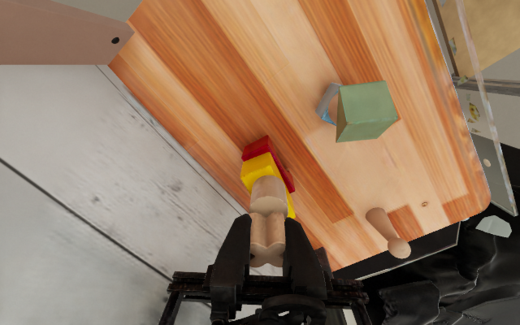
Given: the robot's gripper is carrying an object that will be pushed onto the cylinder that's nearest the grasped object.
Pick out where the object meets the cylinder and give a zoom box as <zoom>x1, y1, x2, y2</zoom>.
<zoom>230, 160, 330, 260</zoom>
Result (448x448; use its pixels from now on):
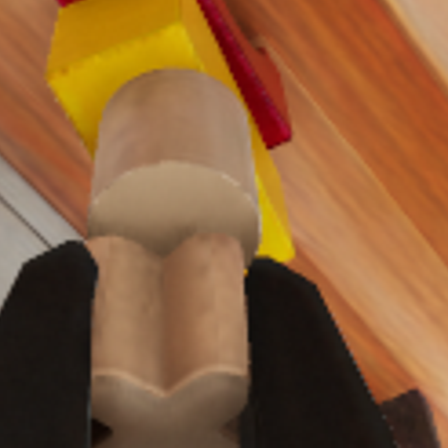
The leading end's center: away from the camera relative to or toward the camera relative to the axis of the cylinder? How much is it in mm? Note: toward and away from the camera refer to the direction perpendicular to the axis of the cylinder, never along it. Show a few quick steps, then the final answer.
Leading end at (164, 290), cylinder at (174, 234)
Gap along the axis ≈ 1.5 mm
Pushed straight on, it lands at (164, 284)
Its miss has a component of 49.7 px away from the camera
Scale that way ≈ 4.67 px/mm
Offset = 49.7 / 4.67 = 10.6 mm
So: away, 10.6 mm
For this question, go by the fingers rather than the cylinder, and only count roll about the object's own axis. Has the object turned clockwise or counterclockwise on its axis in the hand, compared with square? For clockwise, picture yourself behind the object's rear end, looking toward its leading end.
counterclockwise
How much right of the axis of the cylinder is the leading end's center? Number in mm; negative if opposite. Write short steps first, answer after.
Leading end at (164, 290), cylinder at (174, 234)
Gap along the axis ≈ 1.5 mm
Pushed straight on, it lands at (164, 284)
Its miss has a component of 9.6 px left
Scale that way ≈ 6.1 px/mm
Offset = 9.6 / 6.1 = 1.6 mm
So: -1.6
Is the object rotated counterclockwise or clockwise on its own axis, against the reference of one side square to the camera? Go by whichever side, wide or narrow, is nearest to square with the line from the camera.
counterclockwise
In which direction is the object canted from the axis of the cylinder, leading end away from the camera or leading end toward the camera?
toward
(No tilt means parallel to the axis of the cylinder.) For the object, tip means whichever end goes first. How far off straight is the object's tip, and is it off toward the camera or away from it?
5°, toward the camera
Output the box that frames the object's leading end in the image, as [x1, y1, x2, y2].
[78, 230, 243, 345]
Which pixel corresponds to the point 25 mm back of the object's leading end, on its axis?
(165, 431)
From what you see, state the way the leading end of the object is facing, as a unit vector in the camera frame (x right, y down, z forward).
[0.02, -0.52, 0.85]
